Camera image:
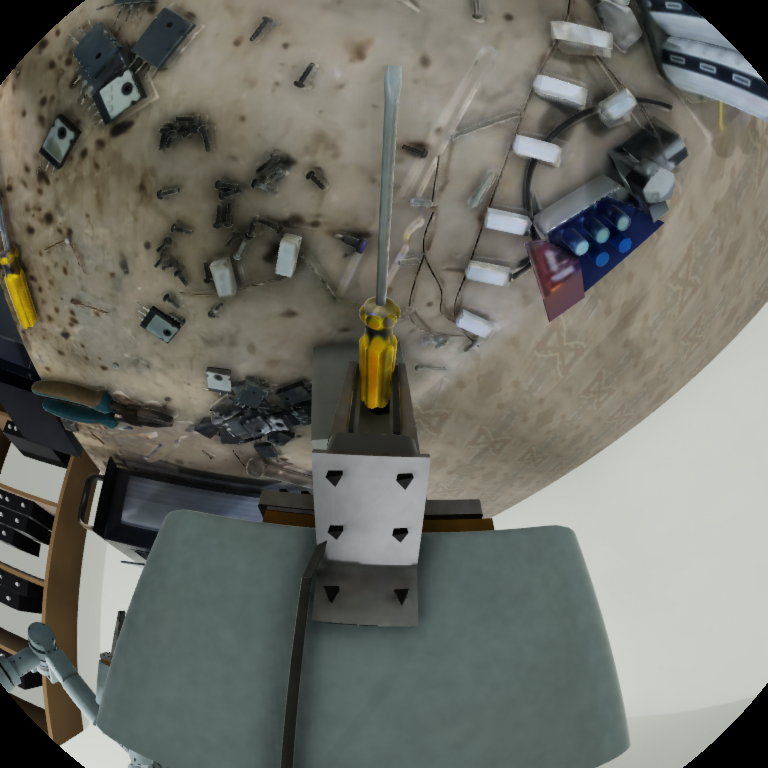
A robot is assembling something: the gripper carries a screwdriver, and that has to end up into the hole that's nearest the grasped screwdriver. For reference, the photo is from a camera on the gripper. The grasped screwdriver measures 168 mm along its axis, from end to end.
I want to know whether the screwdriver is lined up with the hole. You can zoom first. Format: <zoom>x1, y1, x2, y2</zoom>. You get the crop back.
<zoom>290, 290, 440, 440</zoom>
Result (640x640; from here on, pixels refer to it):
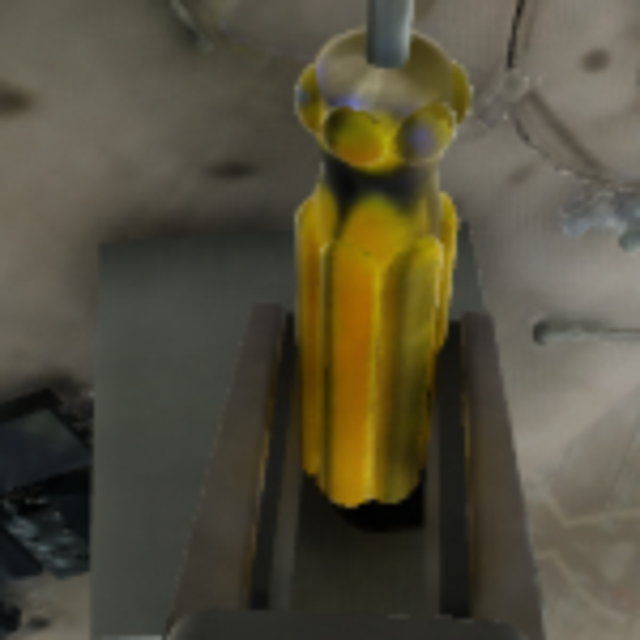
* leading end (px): (364, 464)
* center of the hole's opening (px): (390, 470)
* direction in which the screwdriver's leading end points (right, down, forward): [-0.05, 0.63, 0.77]
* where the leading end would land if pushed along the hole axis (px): (363, 502)
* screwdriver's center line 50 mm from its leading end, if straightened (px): (370, 203)

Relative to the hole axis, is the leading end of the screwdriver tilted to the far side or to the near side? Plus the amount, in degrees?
near side, 1 deg

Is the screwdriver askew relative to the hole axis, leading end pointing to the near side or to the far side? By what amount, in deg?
near side, 1 deg

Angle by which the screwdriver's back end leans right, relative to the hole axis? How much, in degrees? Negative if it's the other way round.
1

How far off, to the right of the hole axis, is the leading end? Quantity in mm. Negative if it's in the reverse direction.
-4

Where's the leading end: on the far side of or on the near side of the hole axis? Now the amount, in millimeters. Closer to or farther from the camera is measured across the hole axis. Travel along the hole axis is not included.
near side, 6 mm

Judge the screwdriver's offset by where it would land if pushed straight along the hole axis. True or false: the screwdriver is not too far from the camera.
True
